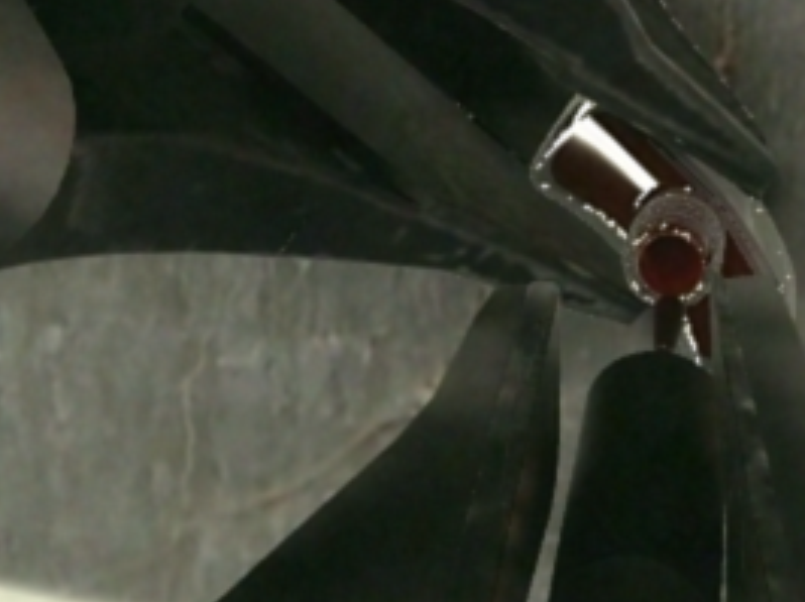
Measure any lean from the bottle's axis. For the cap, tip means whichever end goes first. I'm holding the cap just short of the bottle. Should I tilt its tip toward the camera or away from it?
Away from the camera.
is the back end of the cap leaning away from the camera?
yes
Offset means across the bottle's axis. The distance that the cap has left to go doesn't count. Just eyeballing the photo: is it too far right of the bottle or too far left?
It's too far right.
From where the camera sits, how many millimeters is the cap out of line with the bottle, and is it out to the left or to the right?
1 mm, to the right
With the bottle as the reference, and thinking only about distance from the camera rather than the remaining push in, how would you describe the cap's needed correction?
Closer to the camera
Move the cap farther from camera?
No
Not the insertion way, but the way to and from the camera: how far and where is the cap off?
5 mm too far from the camera
